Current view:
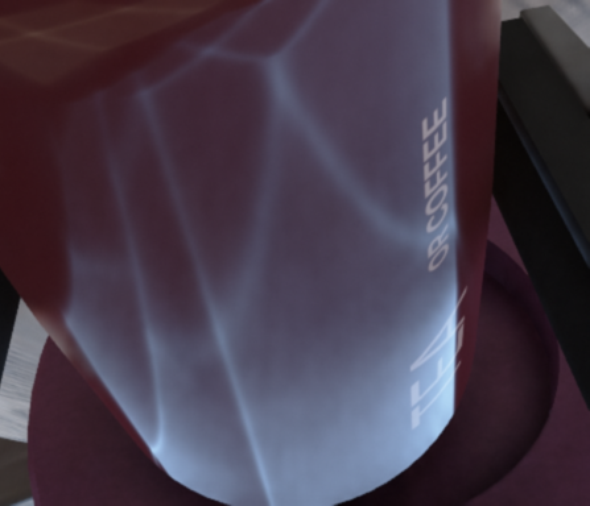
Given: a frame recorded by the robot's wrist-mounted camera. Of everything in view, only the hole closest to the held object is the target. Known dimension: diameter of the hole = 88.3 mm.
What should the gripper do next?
Swing the held object's back end 12 degrees away from the camera, pivoting on its leading end. Shift the held object 16.8 mm right. Then push it straight in.
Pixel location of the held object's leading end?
(281, 314)
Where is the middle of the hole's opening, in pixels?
(360, 337)
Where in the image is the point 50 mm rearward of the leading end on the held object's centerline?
(245, 191)
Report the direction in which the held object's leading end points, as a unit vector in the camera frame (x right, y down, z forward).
[0.15, 0.47, 0.87]
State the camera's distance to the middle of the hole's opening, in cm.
16.5 cm
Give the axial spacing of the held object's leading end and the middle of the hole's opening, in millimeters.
16.5 mm
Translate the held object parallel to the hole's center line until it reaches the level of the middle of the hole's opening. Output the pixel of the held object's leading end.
(292, 353)
